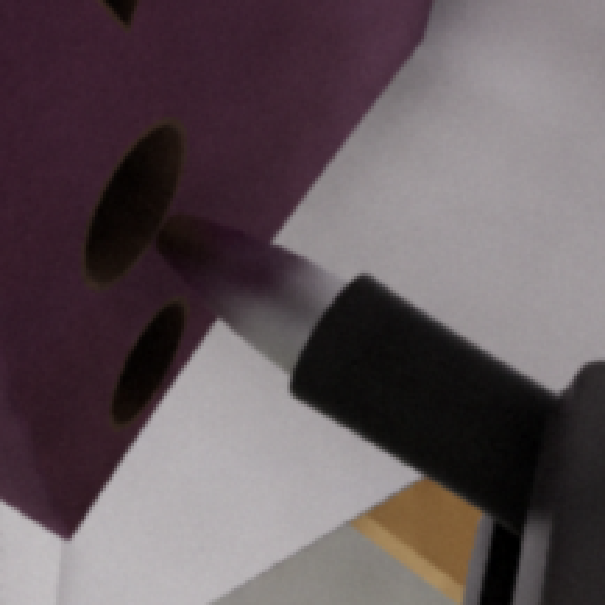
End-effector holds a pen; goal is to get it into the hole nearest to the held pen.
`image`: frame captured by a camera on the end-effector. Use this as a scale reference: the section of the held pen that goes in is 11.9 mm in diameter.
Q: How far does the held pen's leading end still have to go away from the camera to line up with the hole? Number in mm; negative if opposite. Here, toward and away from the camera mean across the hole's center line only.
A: -4.9
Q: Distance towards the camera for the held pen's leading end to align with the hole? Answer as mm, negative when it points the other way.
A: 4.9
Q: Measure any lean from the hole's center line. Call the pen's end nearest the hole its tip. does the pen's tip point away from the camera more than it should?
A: yes
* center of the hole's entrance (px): (135, 205)
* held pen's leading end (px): (167, 230)
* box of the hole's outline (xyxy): [85, 125, 182, 283]
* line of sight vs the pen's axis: 67.4°
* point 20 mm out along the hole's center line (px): (348, 314)
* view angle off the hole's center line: 68.0°
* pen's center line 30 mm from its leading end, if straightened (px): (480, 389)
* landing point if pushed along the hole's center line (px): (150, 221)
